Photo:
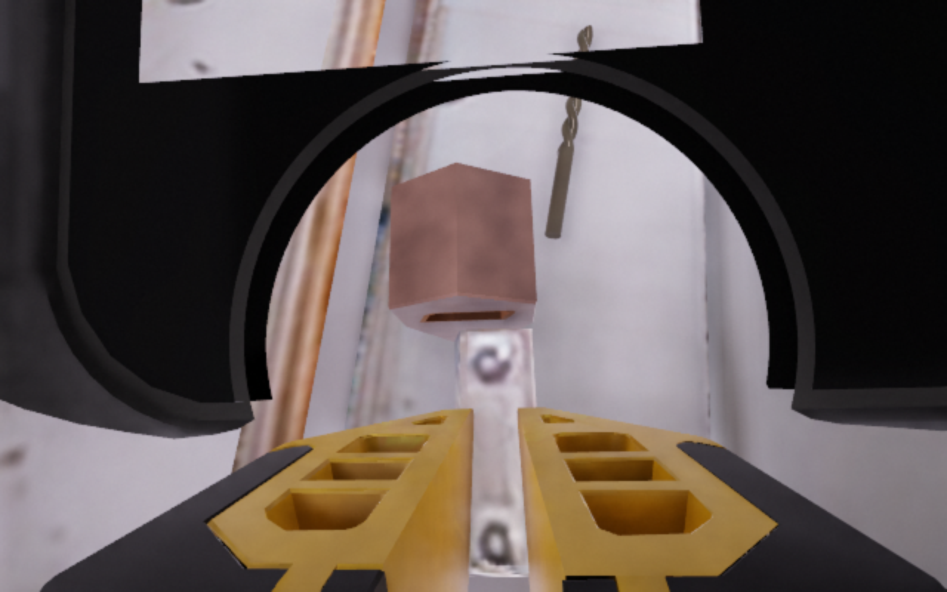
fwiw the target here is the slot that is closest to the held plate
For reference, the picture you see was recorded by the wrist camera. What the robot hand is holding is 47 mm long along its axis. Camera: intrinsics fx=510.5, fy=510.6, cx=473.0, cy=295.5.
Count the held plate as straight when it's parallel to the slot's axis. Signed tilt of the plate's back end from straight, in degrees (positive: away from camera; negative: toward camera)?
-6°

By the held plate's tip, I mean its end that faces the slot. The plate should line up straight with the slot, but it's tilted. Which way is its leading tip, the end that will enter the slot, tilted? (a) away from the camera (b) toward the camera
a

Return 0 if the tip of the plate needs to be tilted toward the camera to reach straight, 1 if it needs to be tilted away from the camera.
0

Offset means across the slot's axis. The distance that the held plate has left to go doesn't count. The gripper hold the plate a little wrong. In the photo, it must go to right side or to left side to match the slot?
Left side

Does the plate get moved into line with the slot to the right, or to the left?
left
